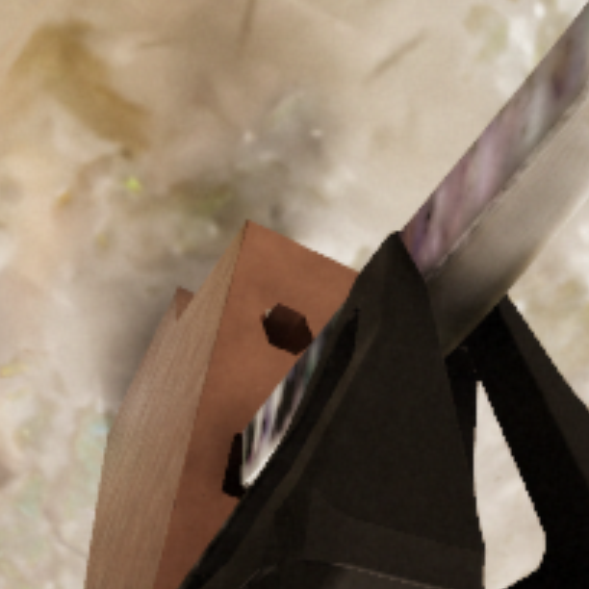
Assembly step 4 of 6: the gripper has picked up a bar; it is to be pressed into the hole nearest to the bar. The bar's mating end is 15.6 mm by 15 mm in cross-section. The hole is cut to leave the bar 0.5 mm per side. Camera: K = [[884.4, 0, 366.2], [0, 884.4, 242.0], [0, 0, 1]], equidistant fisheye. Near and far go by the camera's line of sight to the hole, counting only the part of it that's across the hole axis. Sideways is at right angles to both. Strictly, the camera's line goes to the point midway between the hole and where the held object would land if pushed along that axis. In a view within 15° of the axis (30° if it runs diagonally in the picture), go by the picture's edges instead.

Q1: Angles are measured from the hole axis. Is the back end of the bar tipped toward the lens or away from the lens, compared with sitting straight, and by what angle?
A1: Toward the lens, 4°
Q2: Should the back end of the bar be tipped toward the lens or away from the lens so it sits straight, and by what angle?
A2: Away from the lens, 4°
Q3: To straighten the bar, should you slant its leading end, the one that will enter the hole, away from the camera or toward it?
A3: toward
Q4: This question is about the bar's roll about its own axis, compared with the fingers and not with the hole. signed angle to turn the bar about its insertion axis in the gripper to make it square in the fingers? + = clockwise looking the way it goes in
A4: +10°
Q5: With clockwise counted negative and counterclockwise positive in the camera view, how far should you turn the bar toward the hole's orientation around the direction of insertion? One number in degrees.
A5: -11°
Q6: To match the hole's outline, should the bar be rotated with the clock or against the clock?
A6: with
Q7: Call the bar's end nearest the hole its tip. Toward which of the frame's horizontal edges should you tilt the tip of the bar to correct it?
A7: Toward the top edge
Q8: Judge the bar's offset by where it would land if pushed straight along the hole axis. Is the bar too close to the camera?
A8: No.
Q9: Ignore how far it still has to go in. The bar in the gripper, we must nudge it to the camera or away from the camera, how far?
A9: To the camera, 2 mm.
